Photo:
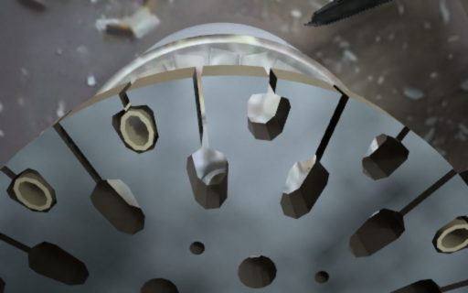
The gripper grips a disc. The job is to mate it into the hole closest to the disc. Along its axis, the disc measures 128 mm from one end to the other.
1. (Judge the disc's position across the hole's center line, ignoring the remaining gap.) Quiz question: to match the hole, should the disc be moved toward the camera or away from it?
Away from it
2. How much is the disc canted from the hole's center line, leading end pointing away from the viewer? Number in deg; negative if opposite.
-1.1
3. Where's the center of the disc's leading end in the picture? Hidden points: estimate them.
x=224, y=187
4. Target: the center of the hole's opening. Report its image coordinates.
x=224, y=196
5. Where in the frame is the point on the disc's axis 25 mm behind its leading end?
x=225, y=215
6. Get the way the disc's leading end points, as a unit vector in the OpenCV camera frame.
[-0.03, -0.33, 0.94]
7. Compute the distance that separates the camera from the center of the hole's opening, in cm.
19.5 cm
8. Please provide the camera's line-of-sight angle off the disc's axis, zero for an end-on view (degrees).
24.2
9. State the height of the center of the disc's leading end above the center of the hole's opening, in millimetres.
2.6
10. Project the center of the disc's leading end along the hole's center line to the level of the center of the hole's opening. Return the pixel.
x=224, y=184
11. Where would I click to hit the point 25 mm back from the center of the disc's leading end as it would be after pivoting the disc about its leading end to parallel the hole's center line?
x=224, y=214
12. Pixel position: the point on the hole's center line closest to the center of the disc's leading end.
x=224, y=198
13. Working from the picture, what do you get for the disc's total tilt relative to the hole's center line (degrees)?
1.1
